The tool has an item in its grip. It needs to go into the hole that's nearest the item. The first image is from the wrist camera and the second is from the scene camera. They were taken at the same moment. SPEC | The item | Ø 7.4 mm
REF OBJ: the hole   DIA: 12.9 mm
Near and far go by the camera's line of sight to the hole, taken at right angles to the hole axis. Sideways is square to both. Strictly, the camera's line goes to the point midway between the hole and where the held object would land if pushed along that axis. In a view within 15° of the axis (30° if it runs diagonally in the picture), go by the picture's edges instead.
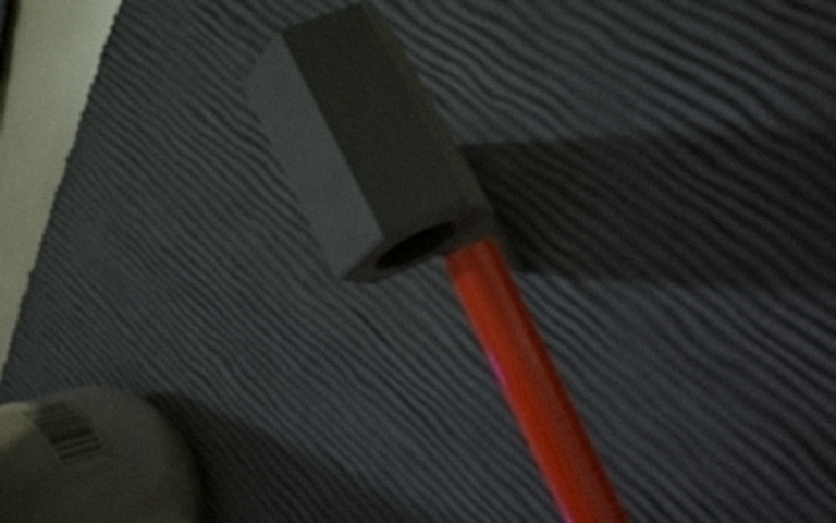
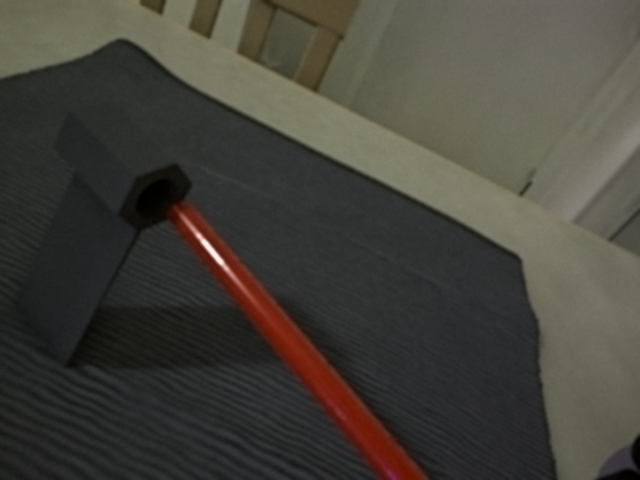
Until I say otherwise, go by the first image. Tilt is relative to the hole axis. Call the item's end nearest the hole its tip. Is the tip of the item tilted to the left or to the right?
The tip is tilted to the right.

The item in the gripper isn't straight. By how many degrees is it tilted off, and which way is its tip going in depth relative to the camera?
4°, tip toward the camera

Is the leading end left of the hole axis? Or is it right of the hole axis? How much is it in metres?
0.0058 m right

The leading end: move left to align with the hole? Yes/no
yes
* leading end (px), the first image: (468, 250)
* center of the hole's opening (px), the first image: (417, 246)
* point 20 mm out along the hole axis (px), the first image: (486, 379)
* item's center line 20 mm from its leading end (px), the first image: (534, 388)
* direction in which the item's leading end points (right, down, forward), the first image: [-0.42, -0.89, 0.16]
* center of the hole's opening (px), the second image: (157, 198)
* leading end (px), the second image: (178, 211)
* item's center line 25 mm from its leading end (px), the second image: (231, 273)
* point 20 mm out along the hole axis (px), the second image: (204, 244)
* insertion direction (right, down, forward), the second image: [-0.72, -0.61, 0.33]
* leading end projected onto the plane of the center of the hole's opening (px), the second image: (170, 203)
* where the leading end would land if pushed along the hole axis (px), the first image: (455, 225)
